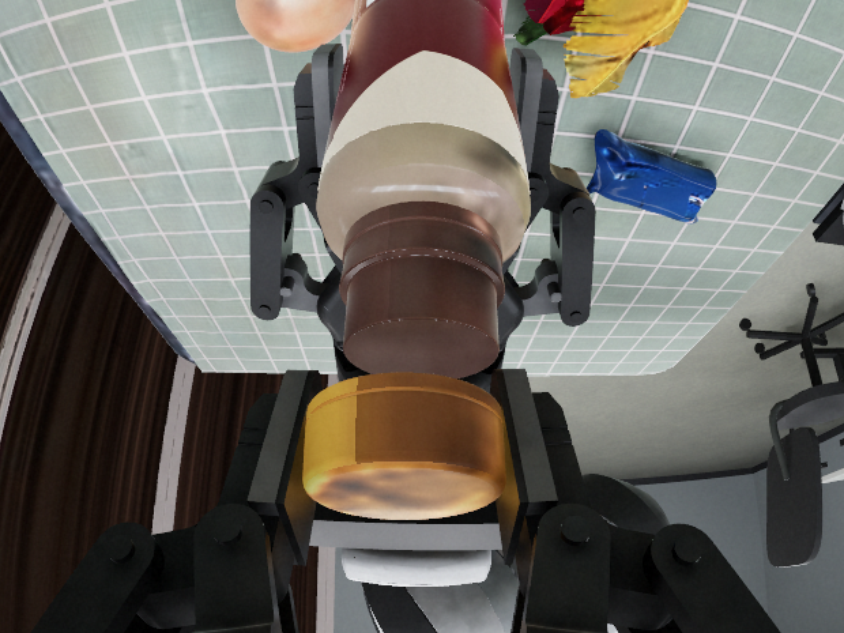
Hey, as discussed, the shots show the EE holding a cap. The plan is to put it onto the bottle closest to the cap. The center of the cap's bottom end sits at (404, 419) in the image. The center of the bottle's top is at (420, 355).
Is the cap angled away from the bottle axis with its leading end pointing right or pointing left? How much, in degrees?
1 deg left

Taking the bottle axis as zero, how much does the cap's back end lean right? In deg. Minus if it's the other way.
1

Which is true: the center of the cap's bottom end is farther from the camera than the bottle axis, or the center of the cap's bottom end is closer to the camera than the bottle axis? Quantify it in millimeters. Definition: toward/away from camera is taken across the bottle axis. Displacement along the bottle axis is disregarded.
3 mm closer

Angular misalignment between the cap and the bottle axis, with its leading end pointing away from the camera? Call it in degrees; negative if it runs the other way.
8

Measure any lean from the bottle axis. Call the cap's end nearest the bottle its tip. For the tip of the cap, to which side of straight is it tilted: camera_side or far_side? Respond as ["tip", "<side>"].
["tip", "far_side"]
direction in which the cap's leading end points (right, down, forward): [-0.02, -0.83, 0.56]
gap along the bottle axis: 16 mm
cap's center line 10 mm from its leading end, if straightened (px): (403, 467)
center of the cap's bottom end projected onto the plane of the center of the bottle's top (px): (405, 349)
